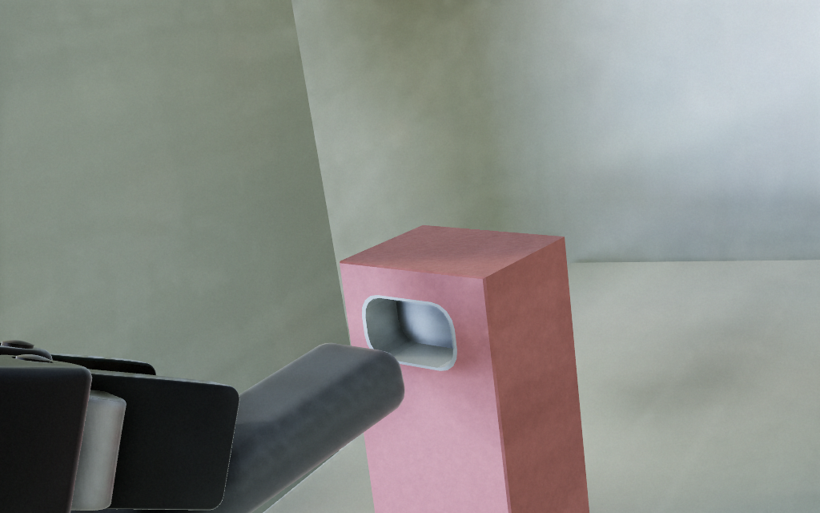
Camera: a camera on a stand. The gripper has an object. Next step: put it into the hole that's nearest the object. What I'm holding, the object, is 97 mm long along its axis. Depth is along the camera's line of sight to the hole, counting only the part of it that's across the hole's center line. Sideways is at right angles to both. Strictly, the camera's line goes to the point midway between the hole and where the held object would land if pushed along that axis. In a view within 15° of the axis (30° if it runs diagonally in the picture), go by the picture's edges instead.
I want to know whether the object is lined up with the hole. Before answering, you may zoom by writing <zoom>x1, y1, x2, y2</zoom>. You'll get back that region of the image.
<zoom>200, 183, 530, 513</zoom>
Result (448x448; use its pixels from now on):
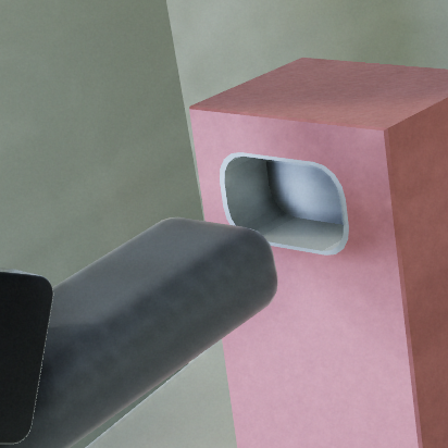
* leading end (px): (230, 251)
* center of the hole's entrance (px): (282, 203)
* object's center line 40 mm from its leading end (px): (54, 368)
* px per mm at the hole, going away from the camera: 4.3
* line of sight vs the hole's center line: 45°
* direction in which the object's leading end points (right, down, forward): [0.61, -0.36, 0.71]
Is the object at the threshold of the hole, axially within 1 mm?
no
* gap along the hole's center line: 0.0147 m
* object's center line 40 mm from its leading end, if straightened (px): (50, 349)
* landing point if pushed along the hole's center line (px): (287, 220)
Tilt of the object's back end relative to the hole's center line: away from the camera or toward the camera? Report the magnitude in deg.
away, 2°
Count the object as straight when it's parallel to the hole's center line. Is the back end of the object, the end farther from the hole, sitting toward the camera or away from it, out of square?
Away from it
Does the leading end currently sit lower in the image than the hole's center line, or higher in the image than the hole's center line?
lower
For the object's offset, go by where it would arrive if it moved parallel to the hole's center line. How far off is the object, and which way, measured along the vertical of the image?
3.0 mm toward the bottom
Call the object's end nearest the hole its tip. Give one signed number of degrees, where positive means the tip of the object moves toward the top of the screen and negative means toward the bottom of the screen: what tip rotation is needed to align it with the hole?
-4
